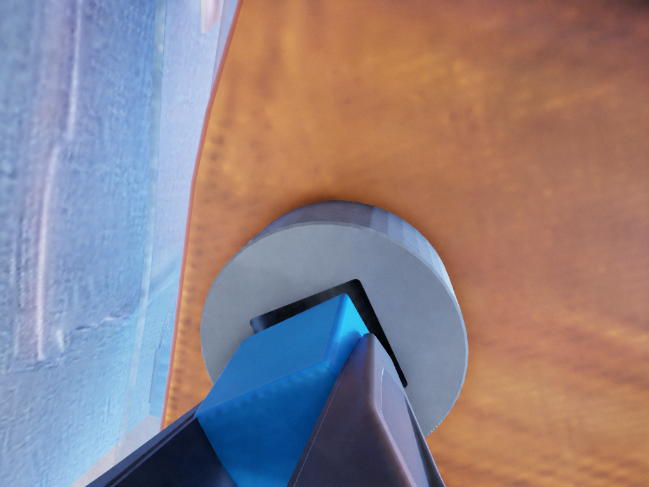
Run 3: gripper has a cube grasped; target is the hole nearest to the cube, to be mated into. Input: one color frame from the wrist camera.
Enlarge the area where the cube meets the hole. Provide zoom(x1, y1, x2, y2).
zoom(200, 200, 470, 470)
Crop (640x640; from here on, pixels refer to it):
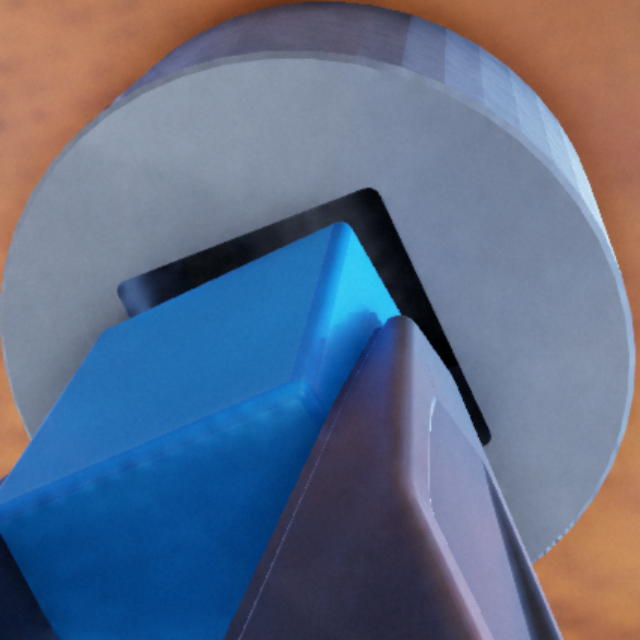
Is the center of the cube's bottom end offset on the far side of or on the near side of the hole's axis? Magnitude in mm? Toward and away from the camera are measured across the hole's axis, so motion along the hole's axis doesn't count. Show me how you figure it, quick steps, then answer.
Leading end at [291, 396], hole at [302, 364]
Gap along the axis ≈ 2.6 mm
Pushed straight in, it lands at [295, 382]
Its miss has a component of 19.7 px to the far side
Scale that way ≈ 8.57 px/mm
Offset = 19.7 / 8.57 = 2.3 mm
Answer: far side, 2.3 mm
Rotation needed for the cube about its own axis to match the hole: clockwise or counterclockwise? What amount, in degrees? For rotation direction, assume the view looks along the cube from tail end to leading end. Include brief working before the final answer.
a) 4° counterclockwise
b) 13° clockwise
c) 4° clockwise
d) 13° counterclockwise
Across its leading end, its midline runs from [172, 446] to [419, 342]
Matched to the hole, that would run from [167, 438] to [424, 351]
So it's rolled about 4° counterclockwise
Answer: c
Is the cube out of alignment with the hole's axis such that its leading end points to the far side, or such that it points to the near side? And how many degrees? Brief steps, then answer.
Leading end at [291, 396]
20 mm back along its center line: [255, 529]
If it were straight, that would be at [255, 529]
The difference has a component of 0.9 px to the far side
At about 10.12 px/mm, that's 0.9 / 10.12 = 0.1 mm
Its tail end leans asin(0.1 / 20) = 0° that way
Answer: 0°
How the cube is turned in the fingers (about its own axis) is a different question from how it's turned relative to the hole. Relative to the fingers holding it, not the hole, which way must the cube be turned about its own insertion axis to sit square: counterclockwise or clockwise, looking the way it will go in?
Clockwise
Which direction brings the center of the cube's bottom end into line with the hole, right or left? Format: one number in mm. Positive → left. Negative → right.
-0.3
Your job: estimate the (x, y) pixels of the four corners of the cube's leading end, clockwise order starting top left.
[98, 330], [346, 214], [488, 463], [243, 557]
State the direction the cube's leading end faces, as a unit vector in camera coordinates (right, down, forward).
[0.15, -0.28, 0.95]
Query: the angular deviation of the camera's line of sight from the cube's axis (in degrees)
33°
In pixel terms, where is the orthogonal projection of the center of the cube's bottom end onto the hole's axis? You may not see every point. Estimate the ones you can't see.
[299, 377]
